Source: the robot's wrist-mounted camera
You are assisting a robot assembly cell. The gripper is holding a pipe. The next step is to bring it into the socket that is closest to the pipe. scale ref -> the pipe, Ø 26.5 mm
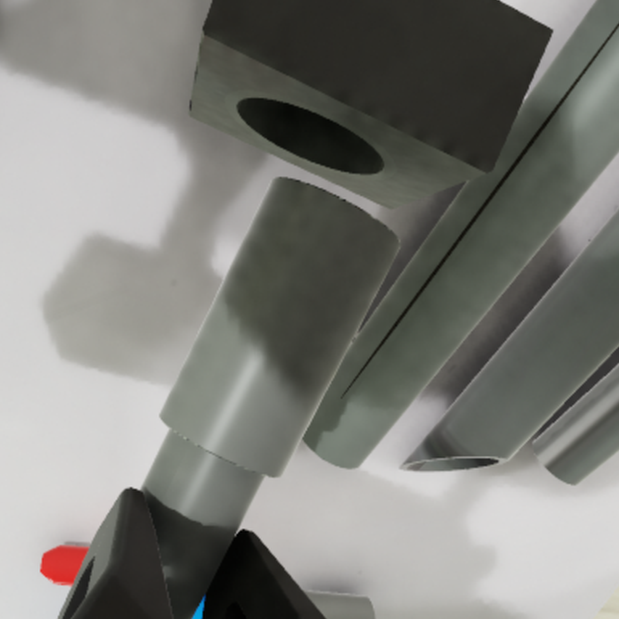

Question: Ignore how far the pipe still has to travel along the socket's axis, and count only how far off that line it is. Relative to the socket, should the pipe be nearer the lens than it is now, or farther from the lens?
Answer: Farther
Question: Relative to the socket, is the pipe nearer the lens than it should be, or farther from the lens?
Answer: Nearer
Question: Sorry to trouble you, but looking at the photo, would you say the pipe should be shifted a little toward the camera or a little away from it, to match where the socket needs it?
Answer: away
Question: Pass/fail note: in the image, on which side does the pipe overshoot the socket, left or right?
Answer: Right
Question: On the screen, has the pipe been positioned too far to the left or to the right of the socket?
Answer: It has been positioned too far to the right.
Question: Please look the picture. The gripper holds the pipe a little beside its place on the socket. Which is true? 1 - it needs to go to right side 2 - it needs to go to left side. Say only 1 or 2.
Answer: 2
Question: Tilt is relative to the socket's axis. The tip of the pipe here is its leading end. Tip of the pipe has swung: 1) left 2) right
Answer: 2
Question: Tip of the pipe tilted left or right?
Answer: Right
